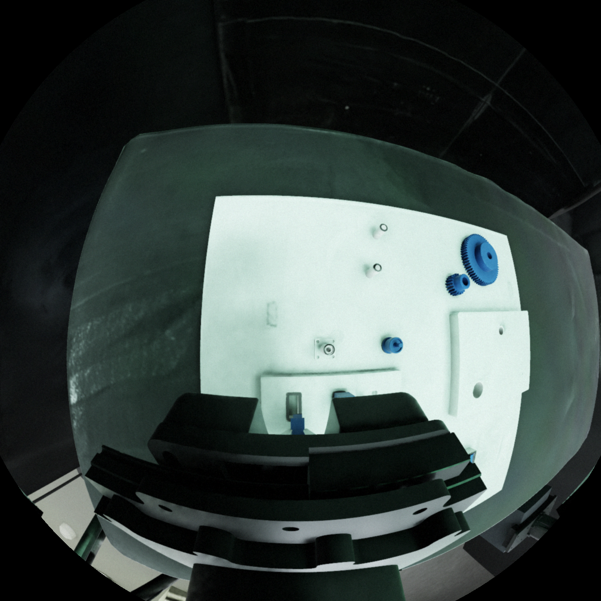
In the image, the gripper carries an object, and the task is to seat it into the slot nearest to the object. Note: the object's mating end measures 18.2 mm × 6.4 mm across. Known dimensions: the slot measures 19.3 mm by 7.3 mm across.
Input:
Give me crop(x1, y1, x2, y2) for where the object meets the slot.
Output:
crop(240, 360, 340, 460)
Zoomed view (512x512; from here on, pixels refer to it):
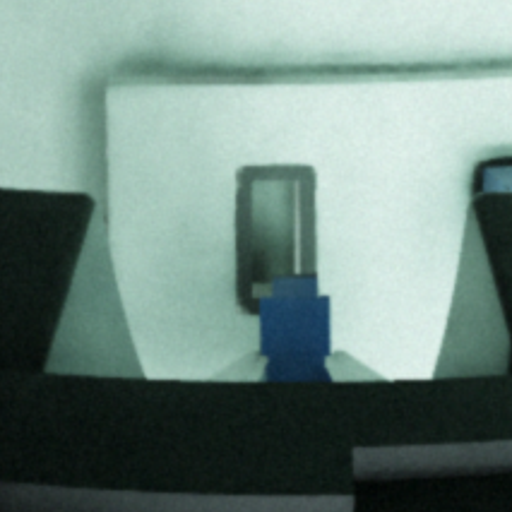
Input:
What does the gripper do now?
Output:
Tilt the object's back end 7° right and 7° toward the camera, pivoting on its leading end. Move the object 11.7 mm toward the camera. Then push it straight in.
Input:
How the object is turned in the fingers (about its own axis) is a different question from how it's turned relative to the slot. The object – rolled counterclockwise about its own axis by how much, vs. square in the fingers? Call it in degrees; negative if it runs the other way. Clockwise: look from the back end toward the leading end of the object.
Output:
+1
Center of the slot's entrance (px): (276, 240)
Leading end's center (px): (296, 328)
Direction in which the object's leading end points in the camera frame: [-0.01, 0.04, 1.00]
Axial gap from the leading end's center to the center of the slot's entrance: 8.2 mm
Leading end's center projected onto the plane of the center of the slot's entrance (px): (291, 310)
